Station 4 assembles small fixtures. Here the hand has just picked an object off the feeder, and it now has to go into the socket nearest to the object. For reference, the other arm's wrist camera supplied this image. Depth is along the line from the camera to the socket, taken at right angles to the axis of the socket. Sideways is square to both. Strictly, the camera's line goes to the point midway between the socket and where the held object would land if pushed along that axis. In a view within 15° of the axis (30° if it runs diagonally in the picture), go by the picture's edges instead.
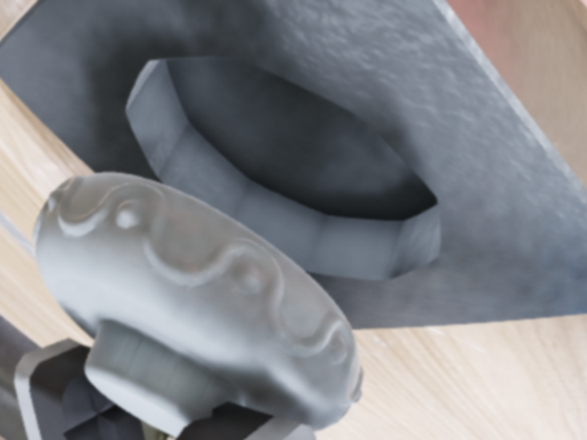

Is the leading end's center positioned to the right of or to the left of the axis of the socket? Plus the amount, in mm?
left, 4.3 mm
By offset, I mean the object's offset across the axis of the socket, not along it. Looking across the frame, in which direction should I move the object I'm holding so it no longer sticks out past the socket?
To the right.
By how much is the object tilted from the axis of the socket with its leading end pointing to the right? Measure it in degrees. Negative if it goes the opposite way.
3.1
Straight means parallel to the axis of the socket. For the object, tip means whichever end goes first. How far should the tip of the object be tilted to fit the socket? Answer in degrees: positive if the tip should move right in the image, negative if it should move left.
-3.1°
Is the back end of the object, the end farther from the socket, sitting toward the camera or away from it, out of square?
Toward the camera
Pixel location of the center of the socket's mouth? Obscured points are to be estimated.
(275, 187)
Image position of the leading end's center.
(211, 276)
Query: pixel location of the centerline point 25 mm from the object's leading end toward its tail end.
(155, 405)
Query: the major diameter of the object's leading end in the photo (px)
316 px
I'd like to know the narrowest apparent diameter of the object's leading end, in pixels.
112 px
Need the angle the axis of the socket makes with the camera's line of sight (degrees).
62.8°
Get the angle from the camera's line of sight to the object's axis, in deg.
69.5°
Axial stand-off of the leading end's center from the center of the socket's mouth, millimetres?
20.3 mm
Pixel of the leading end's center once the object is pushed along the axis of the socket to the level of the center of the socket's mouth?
(253, 182)
